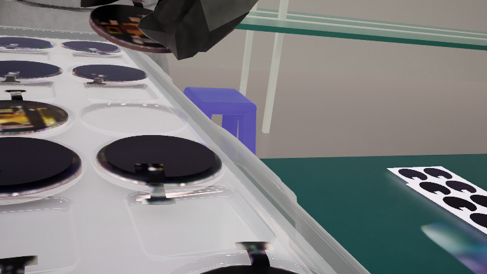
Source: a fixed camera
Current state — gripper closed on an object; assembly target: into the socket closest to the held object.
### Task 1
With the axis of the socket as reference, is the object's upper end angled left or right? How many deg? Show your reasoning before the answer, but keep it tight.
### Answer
Bottom at [140, 31]
10 mm back along its center line: [144, 10]
If it were straight, that would be at [141, 8]
The difference has a component of 2.7 px right
At about 2.25 px/mm, that's 2.7 / 2.25 = 1.2 mm
Its upper end leans asin(1.2 / 10) = 7° that way, so its bottom points left
Answer: 7° right

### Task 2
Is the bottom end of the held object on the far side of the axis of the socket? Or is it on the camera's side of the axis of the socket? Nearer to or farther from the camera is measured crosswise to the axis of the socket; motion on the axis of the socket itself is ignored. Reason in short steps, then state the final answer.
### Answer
Bottom at [140, 31], socket at [135, 115]
Gap along the axis ≈ 36.9 mm
Pushed straight in, it lands at [136, 107]
Its miss has a component of 8.4 px away from the camera
Scale that way ≈ 0.61 px/mm
Offset = 8.4 / 0.61 = 13.8 mm
Answer: far side

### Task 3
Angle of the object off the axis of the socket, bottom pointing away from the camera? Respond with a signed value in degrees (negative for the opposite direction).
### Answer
+15
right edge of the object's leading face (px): [188, 41]
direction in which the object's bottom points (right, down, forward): [-0.29, 0.80, 0.52]
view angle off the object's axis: 67°
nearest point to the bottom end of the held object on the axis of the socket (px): [139, 35]
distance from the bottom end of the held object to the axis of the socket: 13.8 mm
